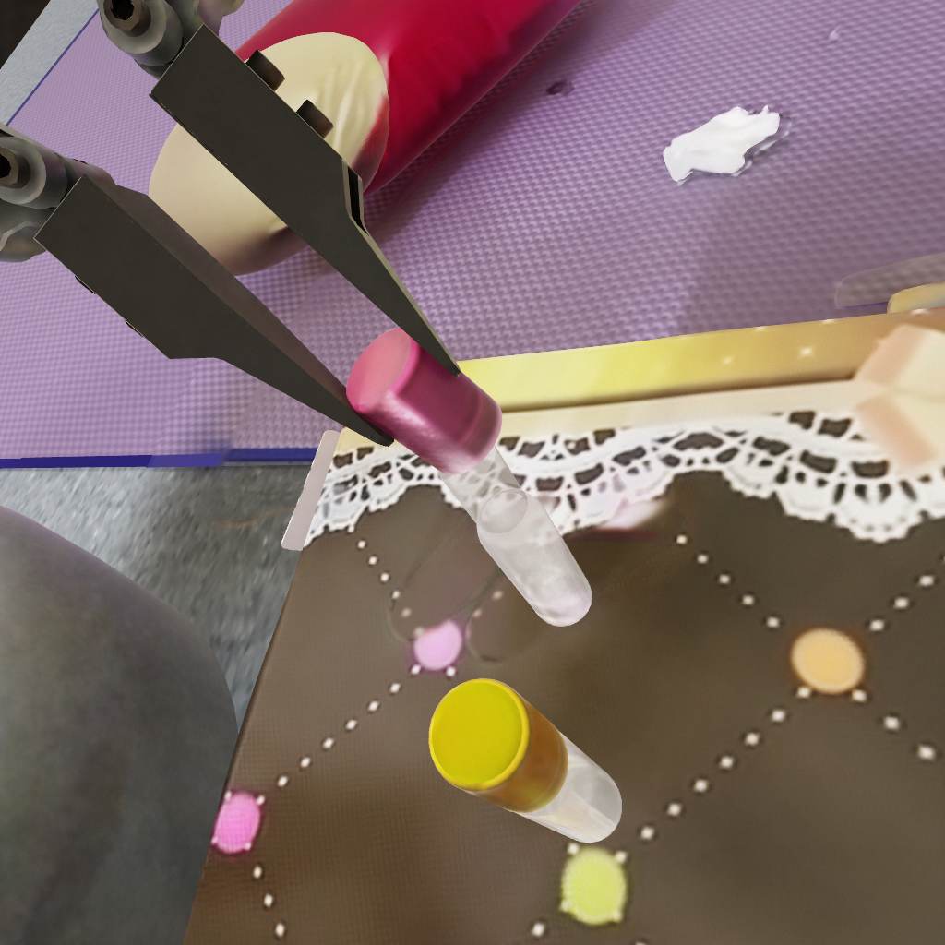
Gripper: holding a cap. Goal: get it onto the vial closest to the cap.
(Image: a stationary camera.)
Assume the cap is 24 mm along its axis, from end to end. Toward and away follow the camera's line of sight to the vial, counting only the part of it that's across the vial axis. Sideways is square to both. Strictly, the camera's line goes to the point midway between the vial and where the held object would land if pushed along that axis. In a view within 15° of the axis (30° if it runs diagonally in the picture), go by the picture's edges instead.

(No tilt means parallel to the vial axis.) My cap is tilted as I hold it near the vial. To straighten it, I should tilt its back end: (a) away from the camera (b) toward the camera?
b
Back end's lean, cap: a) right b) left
b
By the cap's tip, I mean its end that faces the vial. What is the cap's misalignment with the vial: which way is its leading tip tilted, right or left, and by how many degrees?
Right, 15 degrees
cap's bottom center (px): (466, 435)
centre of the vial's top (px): (465, 457)
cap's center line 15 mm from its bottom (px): (412, 393)
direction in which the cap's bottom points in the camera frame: [0.62, 0.46, 0.63]
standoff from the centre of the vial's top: 6.3 mm
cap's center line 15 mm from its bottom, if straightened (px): (435, 387)
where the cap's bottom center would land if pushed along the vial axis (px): (478, 453)
